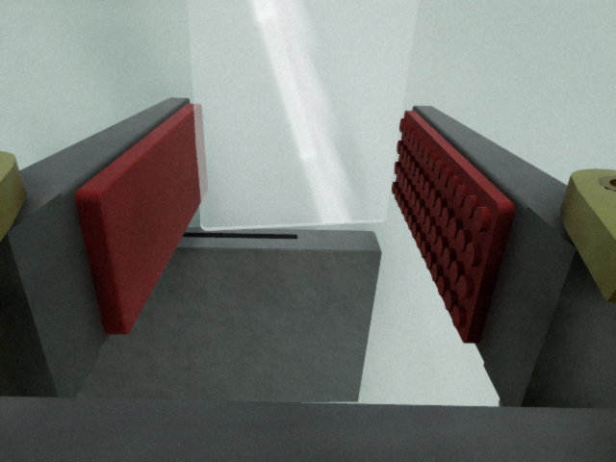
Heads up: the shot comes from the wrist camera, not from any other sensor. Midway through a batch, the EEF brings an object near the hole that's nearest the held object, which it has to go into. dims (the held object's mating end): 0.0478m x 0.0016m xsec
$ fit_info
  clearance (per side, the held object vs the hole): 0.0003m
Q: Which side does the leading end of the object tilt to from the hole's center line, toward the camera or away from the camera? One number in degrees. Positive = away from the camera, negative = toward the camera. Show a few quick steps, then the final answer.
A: Leading end at x=297, y=225
30 mm back along its center line: x=304, y=104
If it were straight, that would be at x=302, y=106
The difference has a component of 2.2 px away from the camera
At about 1.29 px/mm, that's 2.2 / 1.29 = 1.7 mm
Its rear end leans asin(1.7 / 30) = 3° that way, so its leading end points toward the camera
Answer: -3
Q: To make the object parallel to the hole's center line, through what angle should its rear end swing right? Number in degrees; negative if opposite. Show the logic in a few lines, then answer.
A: Leading end at x=297, y=225
30 mm back along its center line: x=304, y=104
If it were straight, that would be at x=302, y=106
The difference has a component of 2.2 px right
At about 4.49 px/mm, that's 2.2 / 4.49 = 0.5 mm
Its rear end leans asin(0.5 / 30) = 1° that way, so its leading end points left
Answer: -1
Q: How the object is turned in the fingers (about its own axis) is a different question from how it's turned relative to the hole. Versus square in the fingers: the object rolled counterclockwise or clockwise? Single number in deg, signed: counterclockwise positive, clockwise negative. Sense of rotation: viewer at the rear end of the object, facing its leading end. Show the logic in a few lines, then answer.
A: Across its leading end, its midline runs from x=201, y=229 to x=385, y=220
Square in the fingers, that would run from x=203, y=220 to x=391, y=229
So it's rolled about 13° counterclockwise
Answer: 13
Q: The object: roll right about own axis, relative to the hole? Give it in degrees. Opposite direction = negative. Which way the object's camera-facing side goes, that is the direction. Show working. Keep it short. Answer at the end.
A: Across its leading end, its midline runs from x=201, y=229 to x=385, y=220
Matched to the hole, that would run from x=202, y=222 to x=390, y=227
So it's rolled about 10° right
Answer: 10
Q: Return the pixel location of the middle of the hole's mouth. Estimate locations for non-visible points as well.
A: x=201, y=234
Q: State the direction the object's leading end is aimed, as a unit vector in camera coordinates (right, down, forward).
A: [-0.06, 0.89, 0.45]
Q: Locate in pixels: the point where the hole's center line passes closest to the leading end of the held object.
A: x=200, y=225
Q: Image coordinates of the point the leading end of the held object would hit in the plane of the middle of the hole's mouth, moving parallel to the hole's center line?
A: x=297, y=234
